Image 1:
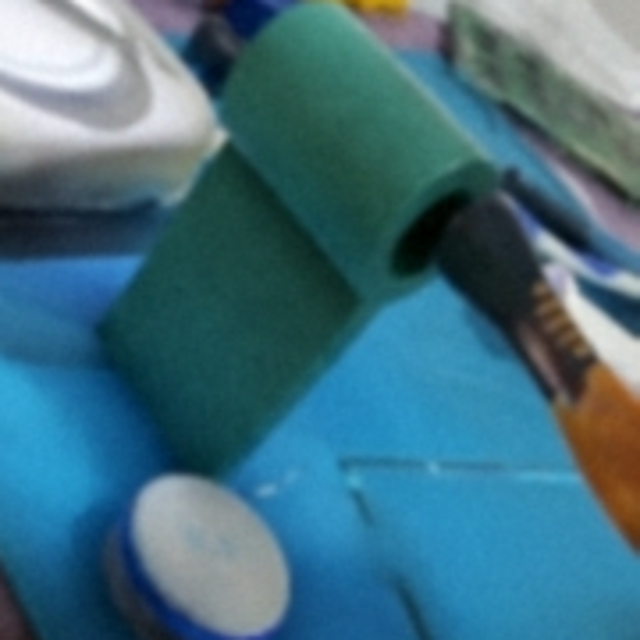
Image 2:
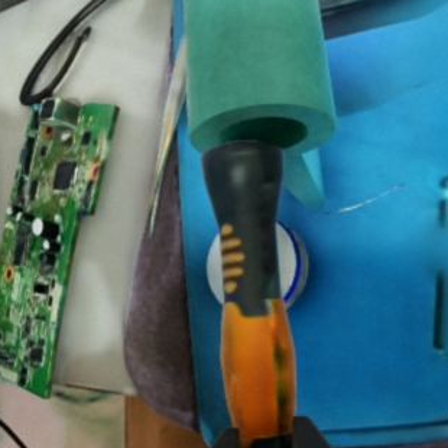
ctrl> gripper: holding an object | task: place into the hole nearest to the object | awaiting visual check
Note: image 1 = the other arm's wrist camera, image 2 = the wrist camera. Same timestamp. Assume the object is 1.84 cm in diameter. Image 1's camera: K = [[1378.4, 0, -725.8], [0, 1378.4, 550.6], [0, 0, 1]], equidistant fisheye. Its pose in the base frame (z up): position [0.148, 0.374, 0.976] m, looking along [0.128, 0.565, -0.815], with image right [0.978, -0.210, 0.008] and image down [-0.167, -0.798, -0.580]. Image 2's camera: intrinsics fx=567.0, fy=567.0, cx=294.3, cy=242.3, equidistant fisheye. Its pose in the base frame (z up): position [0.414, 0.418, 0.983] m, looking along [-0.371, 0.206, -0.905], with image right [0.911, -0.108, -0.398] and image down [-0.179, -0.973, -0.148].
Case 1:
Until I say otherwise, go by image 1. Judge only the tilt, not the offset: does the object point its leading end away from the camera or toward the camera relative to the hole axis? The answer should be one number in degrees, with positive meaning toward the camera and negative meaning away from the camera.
-1

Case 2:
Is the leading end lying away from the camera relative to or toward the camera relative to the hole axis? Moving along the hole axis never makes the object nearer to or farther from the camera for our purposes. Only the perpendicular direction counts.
toward

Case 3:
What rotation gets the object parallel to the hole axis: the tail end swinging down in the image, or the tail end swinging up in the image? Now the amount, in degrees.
up, 3 deg

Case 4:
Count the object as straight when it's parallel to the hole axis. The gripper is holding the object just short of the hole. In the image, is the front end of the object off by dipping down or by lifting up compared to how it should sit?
up
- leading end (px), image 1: [463, 224]
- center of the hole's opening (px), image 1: [432, 235]
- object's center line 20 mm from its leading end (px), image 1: [532, 319]
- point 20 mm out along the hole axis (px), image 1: [503, 323]
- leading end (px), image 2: [241, 148]
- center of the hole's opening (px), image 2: [263, 136]
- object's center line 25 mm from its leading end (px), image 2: [250, 261]
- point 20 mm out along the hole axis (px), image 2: [271, 219]
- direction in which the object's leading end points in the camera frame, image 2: [-0.09, -0.98, 0.16]
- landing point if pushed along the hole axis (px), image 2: [240, 128]
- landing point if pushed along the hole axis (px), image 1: [446, 204]

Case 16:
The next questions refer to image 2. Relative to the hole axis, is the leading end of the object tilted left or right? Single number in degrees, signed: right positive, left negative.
1

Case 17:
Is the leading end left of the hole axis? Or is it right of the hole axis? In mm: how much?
left, 5.0 mm

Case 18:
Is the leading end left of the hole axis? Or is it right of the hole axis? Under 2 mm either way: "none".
left
